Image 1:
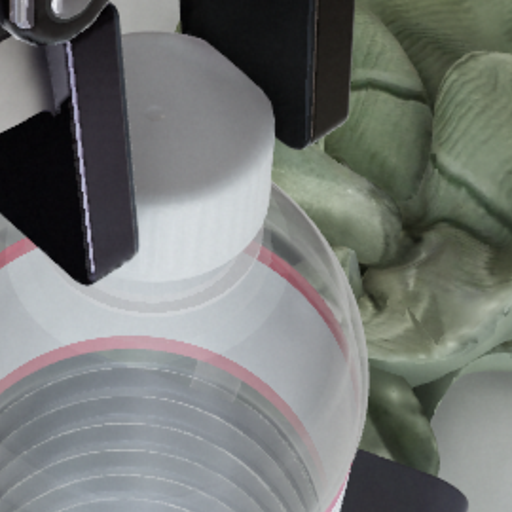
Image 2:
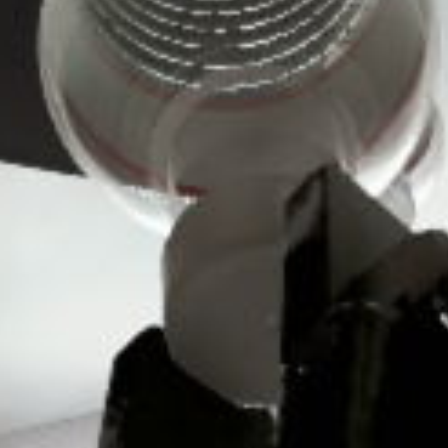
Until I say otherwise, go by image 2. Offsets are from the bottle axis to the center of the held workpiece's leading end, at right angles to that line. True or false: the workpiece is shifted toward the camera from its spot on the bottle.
False
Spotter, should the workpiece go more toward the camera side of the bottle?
Yes
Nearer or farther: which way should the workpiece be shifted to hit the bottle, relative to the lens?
Nearer
